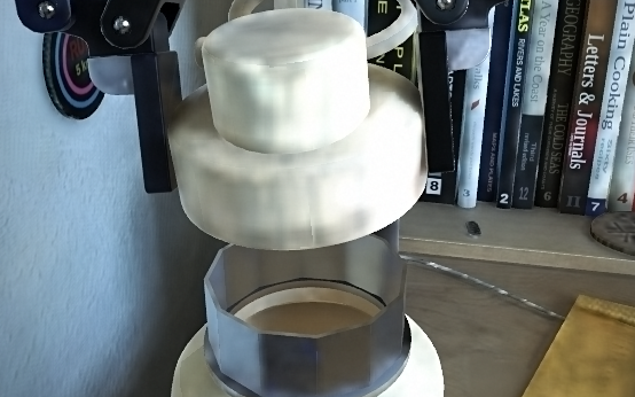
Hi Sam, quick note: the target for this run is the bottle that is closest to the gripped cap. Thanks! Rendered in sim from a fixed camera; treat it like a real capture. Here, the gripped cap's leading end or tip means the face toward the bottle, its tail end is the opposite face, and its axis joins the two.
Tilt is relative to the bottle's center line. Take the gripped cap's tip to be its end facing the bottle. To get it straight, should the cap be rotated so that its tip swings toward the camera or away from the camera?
Toward the camera

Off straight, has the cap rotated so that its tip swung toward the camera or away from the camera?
Away from the camera

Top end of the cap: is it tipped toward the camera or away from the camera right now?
toward

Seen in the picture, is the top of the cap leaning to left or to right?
left

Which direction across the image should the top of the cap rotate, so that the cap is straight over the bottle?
Right

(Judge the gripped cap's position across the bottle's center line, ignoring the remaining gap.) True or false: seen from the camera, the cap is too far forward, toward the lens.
True

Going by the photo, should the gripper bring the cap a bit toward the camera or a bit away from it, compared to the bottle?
A bit away from the camera, 5.8 mm.
